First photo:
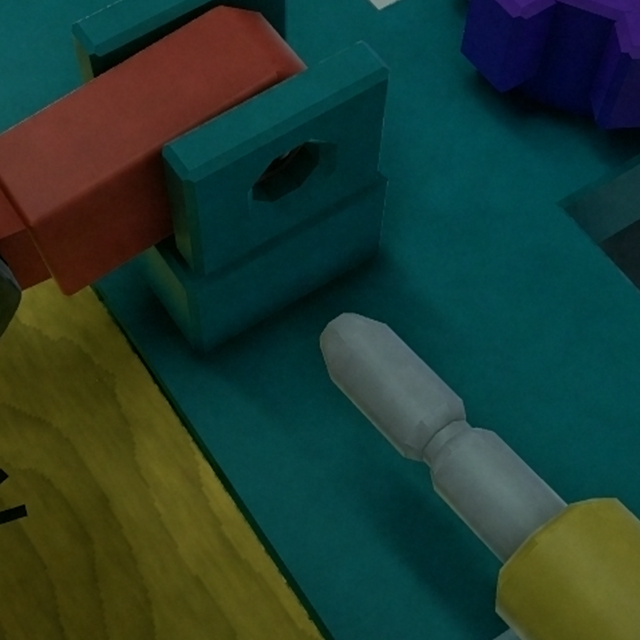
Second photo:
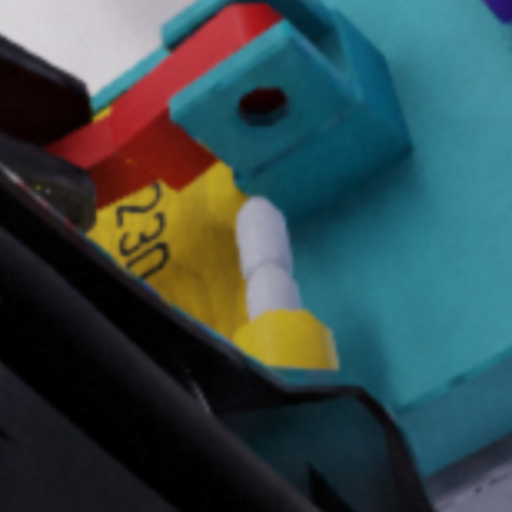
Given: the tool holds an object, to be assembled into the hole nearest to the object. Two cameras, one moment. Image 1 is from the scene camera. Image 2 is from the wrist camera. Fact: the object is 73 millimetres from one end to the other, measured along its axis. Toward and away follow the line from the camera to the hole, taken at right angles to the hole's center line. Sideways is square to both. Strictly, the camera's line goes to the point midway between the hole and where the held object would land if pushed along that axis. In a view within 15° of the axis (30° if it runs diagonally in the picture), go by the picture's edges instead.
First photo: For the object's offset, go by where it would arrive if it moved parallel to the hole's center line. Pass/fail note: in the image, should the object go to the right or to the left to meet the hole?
To the right

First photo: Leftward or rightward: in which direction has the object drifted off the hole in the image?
Leftward

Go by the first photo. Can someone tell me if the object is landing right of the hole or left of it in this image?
It's landing left of it.

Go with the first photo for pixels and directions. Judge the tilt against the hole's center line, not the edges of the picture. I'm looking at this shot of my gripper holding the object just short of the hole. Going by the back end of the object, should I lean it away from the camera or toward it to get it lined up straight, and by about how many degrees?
Away from the camera, 5°

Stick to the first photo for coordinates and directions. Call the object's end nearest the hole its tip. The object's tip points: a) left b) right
a

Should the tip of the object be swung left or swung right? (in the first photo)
It should be swung right.
